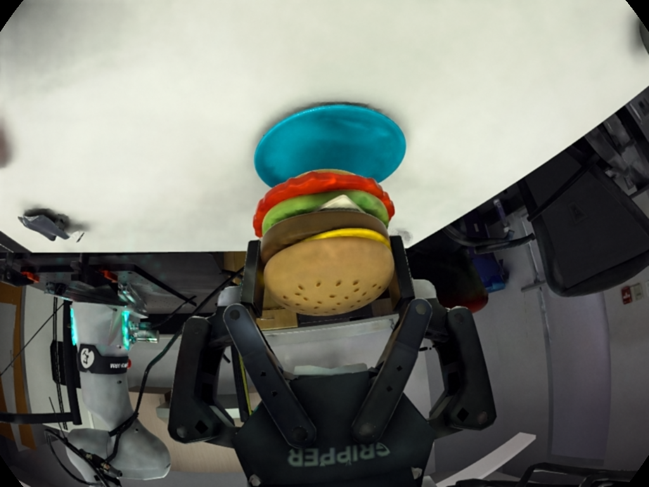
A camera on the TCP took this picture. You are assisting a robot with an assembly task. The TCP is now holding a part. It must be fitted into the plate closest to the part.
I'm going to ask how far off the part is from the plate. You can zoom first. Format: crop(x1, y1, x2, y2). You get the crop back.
crop(90, 40, 380, 330)
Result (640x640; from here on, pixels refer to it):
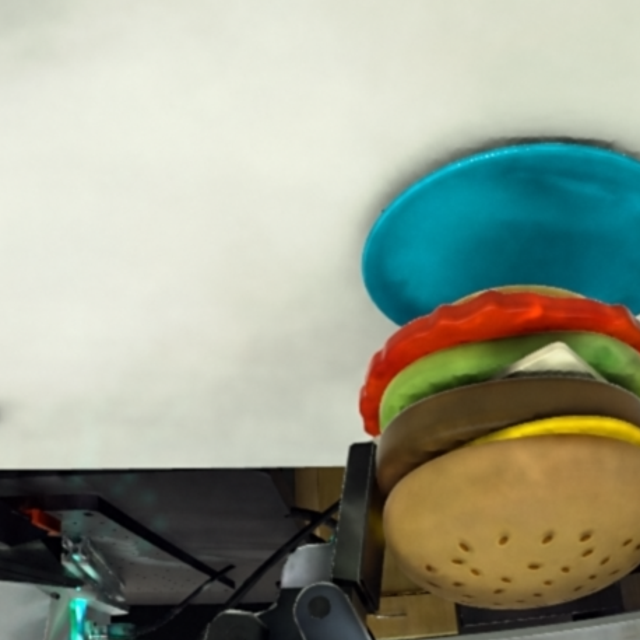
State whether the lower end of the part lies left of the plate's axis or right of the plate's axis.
Left
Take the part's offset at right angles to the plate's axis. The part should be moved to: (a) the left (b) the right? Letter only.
b
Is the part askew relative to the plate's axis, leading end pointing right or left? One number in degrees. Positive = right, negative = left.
-0.8
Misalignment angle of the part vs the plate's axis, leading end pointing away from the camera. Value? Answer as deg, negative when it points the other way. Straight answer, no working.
+9.9
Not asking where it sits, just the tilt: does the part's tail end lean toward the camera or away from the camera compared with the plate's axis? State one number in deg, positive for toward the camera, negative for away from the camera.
+9.9
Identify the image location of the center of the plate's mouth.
(531, 269)
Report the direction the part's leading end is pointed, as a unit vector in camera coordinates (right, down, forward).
[-0.12, -0.87, 0.48]
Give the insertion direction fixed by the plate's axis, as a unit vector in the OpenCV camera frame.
[-0.13, -0.94, 0.32]
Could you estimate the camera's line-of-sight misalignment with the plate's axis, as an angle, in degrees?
54.4 deg
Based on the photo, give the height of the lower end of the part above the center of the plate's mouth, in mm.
29.7 mm
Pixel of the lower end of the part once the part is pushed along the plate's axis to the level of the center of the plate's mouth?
(499, 274)
